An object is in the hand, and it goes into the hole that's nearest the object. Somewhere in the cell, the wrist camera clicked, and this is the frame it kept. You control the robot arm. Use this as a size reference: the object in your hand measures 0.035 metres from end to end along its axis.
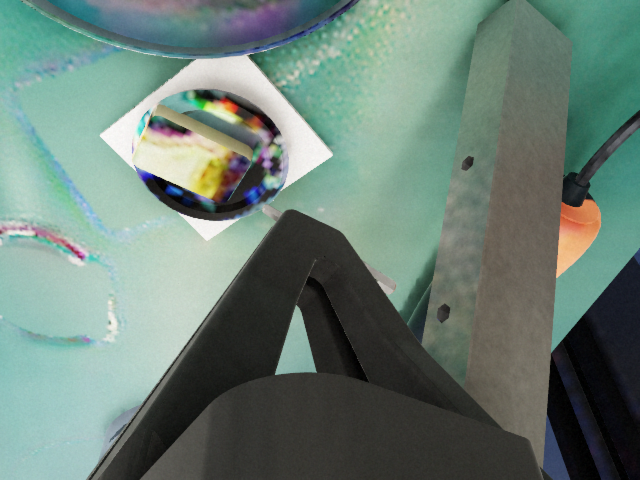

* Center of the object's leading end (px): (393, 288)
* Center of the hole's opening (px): (443, 313)
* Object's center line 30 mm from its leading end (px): (283, 219)
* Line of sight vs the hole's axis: 52°
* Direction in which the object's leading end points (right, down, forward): [0.81, 0.51, 0.28]
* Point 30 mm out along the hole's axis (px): (340, 260)
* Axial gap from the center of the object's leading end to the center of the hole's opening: 14 mm
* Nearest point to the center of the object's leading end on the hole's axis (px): (399, 290)
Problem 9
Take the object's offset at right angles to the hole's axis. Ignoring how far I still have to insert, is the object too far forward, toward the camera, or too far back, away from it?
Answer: It's too far back.
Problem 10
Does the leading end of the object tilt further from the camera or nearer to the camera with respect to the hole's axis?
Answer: Nearer
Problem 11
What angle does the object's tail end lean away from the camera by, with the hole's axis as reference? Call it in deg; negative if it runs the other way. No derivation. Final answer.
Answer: 7
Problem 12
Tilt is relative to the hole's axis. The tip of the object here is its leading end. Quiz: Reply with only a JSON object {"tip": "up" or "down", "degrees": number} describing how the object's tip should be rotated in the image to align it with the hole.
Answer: {"tip": "up", "degrees": 4}
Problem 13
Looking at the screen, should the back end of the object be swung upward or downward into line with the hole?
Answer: downward
